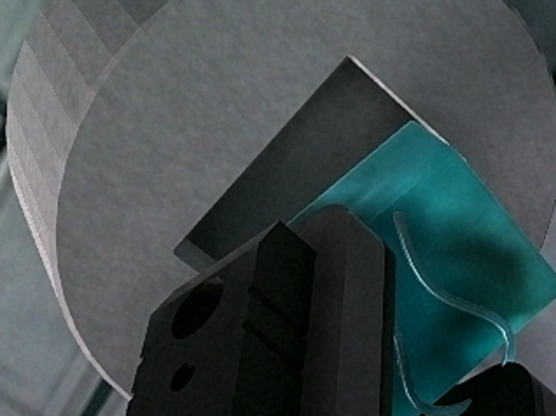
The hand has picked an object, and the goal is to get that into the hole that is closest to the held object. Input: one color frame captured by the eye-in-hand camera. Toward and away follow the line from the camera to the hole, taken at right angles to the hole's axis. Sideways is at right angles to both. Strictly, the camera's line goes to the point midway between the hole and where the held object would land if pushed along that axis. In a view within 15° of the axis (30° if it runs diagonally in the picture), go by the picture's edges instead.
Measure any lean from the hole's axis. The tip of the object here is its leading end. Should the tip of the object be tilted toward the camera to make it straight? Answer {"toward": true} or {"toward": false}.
{"toward": true}

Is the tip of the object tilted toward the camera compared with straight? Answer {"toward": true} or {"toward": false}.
{"toward": false}

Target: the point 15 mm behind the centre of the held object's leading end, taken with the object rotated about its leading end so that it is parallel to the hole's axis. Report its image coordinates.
(421, 317)

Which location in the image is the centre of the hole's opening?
(324, 206)

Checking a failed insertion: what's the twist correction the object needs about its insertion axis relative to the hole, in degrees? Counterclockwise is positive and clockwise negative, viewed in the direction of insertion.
10°

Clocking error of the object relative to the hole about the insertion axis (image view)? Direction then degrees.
CW 10 deg

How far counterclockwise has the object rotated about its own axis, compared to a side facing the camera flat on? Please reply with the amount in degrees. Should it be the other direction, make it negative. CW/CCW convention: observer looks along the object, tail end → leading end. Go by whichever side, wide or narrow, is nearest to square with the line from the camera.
-3

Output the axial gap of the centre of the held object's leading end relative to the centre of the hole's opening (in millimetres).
9.5

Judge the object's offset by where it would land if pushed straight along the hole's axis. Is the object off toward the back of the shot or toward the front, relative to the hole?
Toward the back

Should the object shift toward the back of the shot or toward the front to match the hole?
Toward the front

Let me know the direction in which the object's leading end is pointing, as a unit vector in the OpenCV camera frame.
[-0.23, -0.19, 0.95]

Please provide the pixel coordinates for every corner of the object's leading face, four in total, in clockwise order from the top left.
(221, 271), (408, 115), (500, 235), (320, 387)

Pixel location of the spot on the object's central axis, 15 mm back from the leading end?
(407, 301)

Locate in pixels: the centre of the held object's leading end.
(364, 253)
